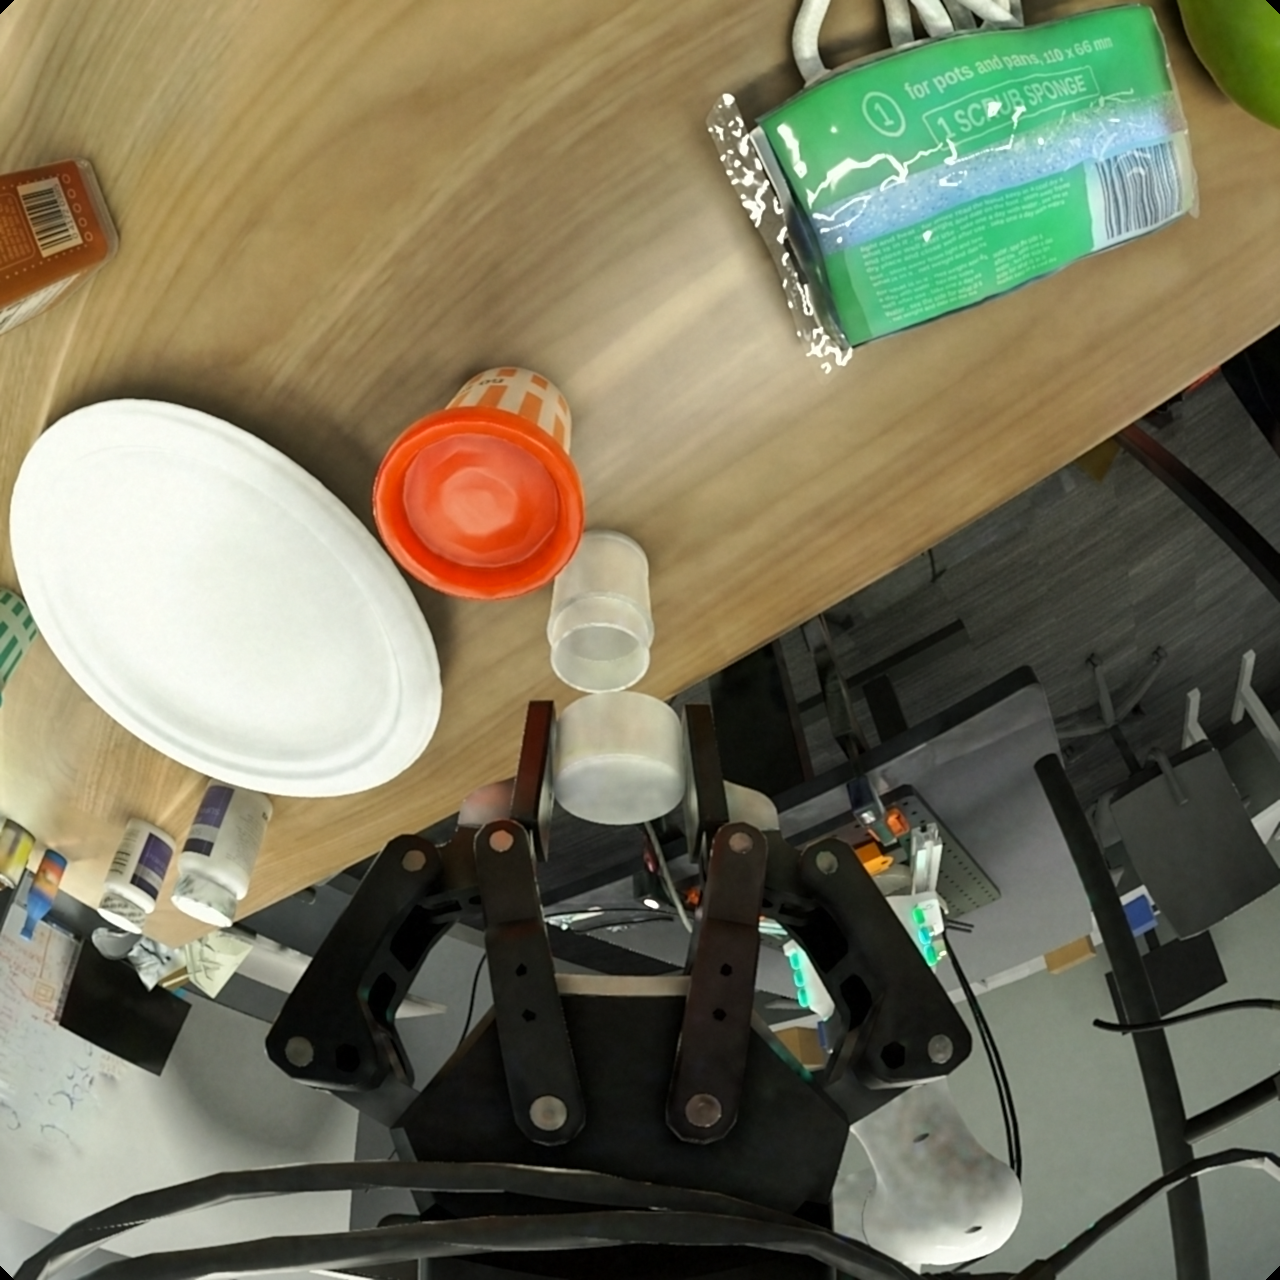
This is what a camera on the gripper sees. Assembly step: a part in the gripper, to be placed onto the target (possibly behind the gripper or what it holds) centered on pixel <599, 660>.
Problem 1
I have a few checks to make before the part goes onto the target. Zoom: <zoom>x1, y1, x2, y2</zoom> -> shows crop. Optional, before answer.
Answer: <zoom>490, 530, 800, 840</zoom>
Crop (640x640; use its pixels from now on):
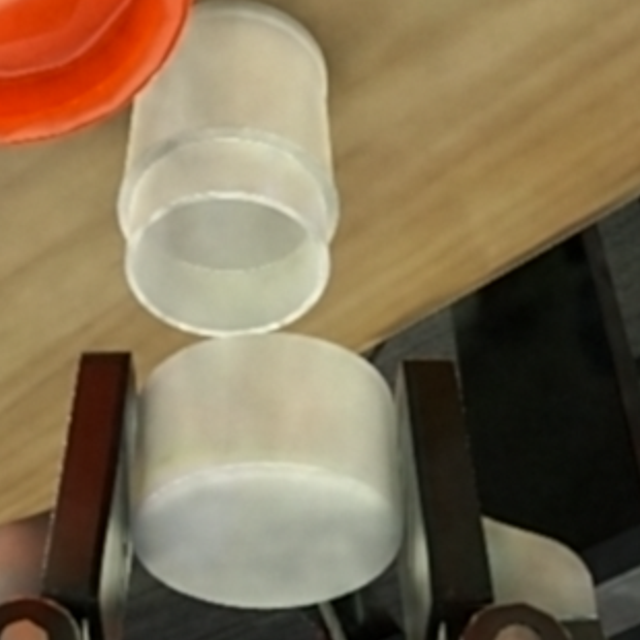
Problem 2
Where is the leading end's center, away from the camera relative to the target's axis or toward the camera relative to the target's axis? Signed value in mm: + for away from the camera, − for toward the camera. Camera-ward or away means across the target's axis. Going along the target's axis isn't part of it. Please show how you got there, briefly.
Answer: Leading end at (265, 414), target at (226, 269)
Gap along the axis ≈ 29.2 mm
Pushed straight on, it lands at (265, 254)
Its miss has a component of 16.4 px toward the camera
Scale that way ≈ 4.97 px/mm
Offset = 16.4 / 4.97 = 3.3 mm
=> -3.3
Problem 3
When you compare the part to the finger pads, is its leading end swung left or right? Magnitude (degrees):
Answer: 0°
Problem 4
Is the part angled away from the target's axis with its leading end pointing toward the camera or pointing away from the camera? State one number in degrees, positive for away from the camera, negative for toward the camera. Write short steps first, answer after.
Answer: If it were straight, the part would be seen about 51° from end-on
It's seen about 53° from end-on
Its tail end leans 53 - 51 = 2° away from the camera, so its leading end points toward the camera
=> -2
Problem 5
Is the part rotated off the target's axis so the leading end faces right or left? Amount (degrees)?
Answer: 0°
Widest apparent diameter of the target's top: 204 px
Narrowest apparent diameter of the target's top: 146 px
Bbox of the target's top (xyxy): [125, 192, 329, 338]
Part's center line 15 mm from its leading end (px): (265, 513)
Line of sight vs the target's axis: 45°
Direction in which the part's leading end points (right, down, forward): [-0.03, -0.70, 0.71]
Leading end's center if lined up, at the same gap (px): (221, 429)
